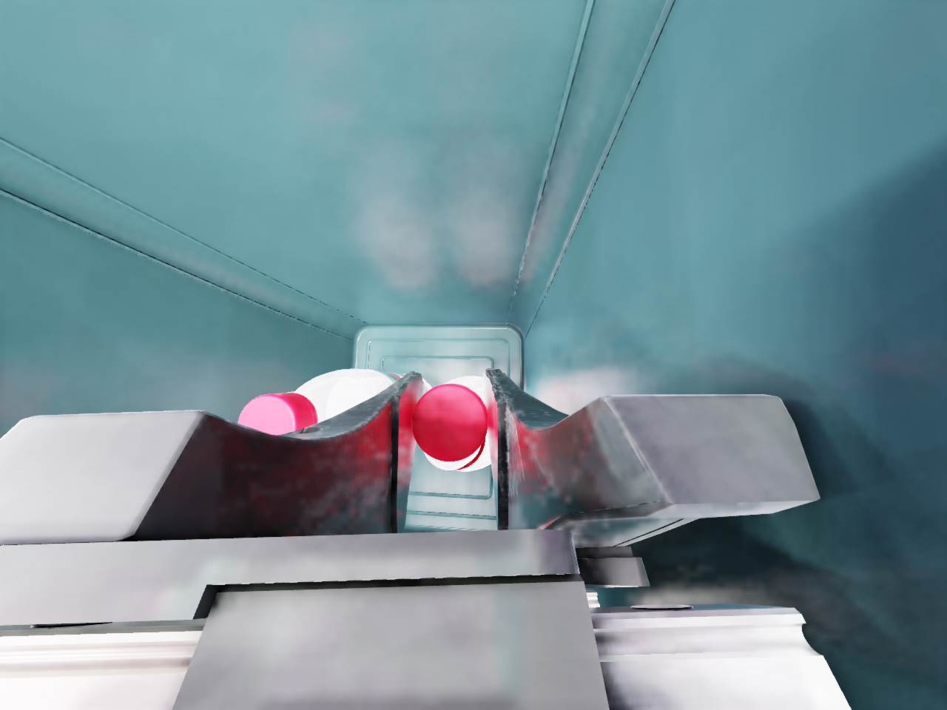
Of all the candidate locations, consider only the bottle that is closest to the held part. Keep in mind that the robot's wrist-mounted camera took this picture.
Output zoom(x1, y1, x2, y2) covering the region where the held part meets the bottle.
zoom(370, 330, 540, 500)
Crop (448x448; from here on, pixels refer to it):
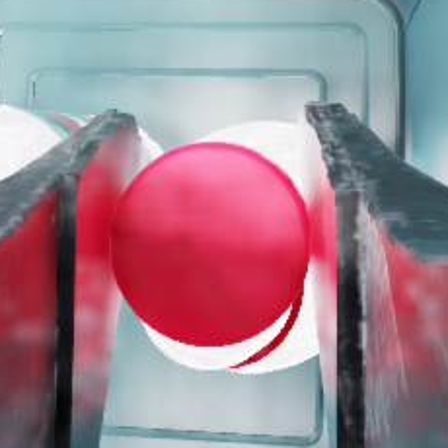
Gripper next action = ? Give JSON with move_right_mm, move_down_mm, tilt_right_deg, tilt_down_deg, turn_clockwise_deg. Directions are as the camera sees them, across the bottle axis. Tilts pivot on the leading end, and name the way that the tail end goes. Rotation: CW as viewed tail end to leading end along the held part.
{"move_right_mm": -2.2, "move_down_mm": 10.7, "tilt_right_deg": -5, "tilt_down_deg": 1, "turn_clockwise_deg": 0}
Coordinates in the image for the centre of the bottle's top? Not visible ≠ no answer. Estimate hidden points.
(207, 296)
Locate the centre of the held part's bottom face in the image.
(217, 235)
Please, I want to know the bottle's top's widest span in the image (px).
148 px
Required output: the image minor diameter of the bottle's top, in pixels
141 px
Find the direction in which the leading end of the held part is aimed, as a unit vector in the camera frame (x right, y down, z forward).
[0.02, 0.12, 0.99]
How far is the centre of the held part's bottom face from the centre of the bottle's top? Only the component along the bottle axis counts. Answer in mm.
Can't tell exactly from nearly end-on: roughly 0 to 15 mm. A look from the side would help.
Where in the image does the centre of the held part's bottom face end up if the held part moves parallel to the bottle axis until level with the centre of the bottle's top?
(220, 233)
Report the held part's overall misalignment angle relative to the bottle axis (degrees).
5°
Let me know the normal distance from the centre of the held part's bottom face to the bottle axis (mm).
10.9 mm
